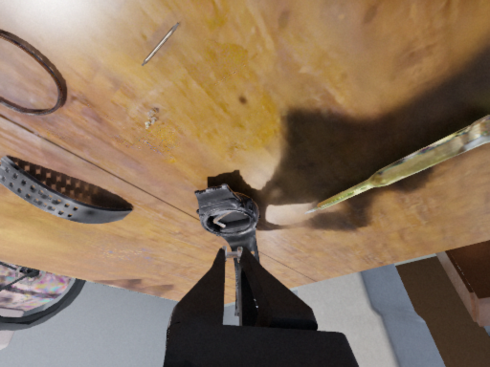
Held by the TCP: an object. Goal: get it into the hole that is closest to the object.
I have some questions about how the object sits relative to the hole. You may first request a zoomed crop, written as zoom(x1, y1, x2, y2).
zoom(190, 180, 300, 290)
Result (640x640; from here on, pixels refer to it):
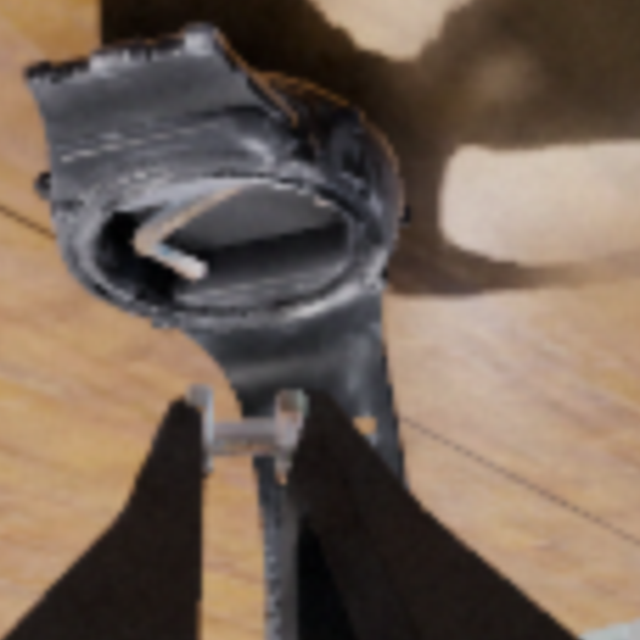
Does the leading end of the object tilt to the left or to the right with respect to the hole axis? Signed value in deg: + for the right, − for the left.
1
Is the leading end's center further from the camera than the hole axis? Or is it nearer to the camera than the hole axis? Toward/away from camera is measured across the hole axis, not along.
Nearer
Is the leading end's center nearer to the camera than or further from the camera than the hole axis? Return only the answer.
Nearer
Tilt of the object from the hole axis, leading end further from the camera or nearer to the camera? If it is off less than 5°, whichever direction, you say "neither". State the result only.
Further
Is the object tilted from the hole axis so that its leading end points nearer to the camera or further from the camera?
Further
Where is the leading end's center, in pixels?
[245, 418]
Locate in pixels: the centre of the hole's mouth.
[227, 253]
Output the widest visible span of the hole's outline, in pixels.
266 px
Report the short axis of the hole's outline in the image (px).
133 px
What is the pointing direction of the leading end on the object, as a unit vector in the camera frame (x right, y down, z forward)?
[-0.03, -0.58, 0.81]
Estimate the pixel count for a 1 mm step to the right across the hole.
7.4
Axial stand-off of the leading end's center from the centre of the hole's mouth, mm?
26 mm
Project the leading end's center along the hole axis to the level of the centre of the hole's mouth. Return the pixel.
[244, 234]
